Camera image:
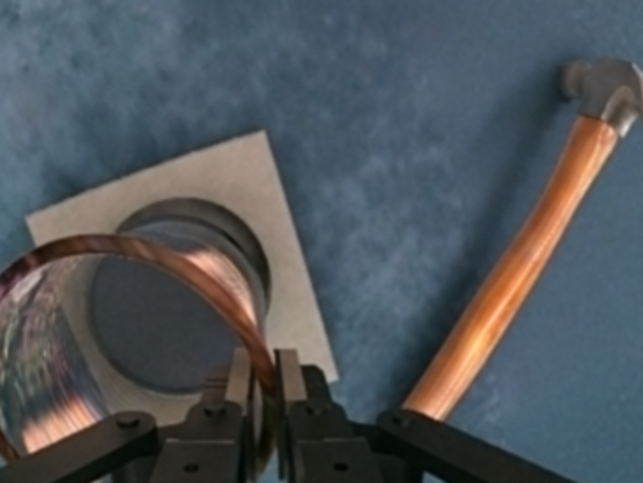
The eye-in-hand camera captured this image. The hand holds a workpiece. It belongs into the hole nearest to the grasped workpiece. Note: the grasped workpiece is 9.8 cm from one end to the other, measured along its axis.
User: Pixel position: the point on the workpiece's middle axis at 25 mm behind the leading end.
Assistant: [161, 324]
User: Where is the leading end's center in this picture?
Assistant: [174, 307]
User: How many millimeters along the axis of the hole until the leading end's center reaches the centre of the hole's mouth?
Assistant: Hard to tell from this far: about 0 to 23 mm. A closer look would settle it.
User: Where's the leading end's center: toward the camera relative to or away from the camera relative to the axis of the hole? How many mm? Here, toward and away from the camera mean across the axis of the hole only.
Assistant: 5.3 mm away
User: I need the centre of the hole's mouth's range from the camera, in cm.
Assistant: 25.2 cm
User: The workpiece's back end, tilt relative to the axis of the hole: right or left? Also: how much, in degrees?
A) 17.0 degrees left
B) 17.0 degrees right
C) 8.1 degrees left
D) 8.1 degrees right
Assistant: C
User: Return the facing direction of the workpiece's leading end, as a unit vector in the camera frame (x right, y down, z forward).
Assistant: [0.02, -0.29, 0.96]
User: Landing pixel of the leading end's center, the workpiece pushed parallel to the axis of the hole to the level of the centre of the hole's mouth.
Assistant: [176, 297]
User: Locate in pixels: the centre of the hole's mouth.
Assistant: [184, 287]
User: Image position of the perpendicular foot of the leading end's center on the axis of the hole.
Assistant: [182, 297]
